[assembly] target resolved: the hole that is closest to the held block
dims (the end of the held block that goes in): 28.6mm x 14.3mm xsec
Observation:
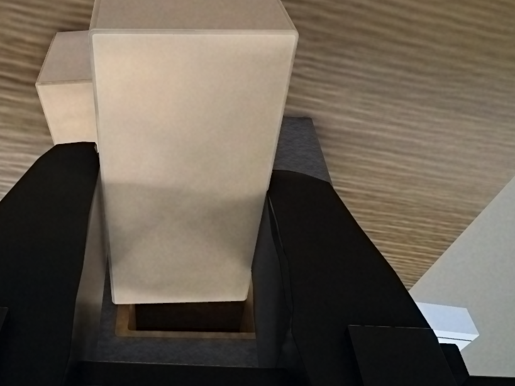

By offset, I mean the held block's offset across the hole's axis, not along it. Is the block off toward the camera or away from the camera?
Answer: toward the camera

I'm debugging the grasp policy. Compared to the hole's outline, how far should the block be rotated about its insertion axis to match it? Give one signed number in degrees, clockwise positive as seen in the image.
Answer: 5°

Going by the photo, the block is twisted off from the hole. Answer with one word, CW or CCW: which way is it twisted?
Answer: CCW

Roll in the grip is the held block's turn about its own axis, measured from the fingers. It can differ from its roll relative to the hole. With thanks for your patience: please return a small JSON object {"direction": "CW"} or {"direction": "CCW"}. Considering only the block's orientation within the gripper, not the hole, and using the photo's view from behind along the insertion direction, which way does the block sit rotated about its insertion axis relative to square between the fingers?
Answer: {"direction": "CCW"}

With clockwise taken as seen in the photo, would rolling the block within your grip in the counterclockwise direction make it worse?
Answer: Yes

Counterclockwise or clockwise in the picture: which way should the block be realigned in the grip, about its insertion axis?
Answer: clockwise

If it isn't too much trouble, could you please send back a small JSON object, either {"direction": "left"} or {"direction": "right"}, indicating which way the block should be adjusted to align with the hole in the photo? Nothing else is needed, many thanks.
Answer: {"direction": "right"}

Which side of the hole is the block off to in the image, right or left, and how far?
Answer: Left, 3.7 mm

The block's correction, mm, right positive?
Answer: 3.7 mm

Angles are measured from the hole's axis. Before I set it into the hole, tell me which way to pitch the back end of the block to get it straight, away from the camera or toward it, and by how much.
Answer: Toward the camera by 3°

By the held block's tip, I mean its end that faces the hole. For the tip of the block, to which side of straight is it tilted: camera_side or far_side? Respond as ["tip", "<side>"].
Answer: ["tip", "camera_side"]
